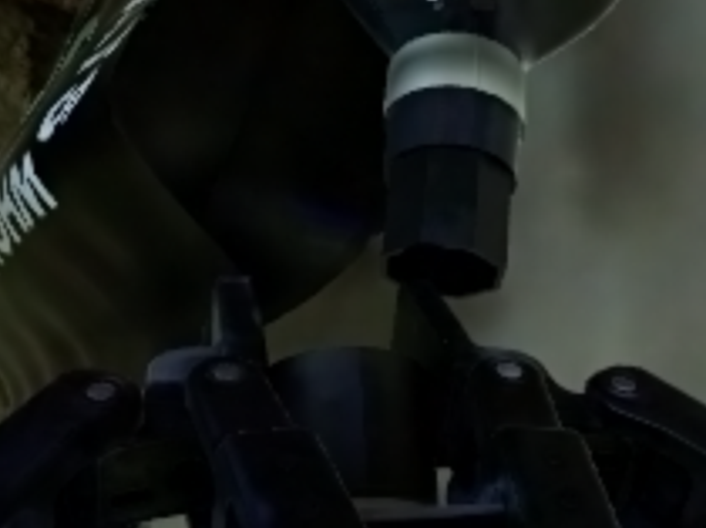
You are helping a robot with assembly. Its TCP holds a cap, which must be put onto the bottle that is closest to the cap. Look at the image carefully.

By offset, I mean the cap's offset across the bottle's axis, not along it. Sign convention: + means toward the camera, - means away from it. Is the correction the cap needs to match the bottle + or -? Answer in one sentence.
The correction is -.

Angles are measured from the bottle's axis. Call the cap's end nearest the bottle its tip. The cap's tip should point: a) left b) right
b

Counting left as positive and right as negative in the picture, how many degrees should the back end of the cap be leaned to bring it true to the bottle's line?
12°

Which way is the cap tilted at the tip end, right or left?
Left

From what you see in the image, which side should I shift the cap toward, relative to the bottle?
The right

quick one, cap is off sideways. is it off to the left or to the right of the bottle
to the left

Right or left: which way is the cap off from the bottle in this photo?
It's off to the left.

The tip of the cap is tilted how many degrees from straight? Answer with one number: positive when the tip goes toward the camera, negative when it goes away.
-7°

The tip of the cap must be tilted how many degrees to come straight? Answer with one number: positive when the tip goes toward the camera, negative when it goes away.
+7°

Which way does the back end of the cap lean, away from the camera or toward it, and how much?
Toward the camera, 7 degrees.
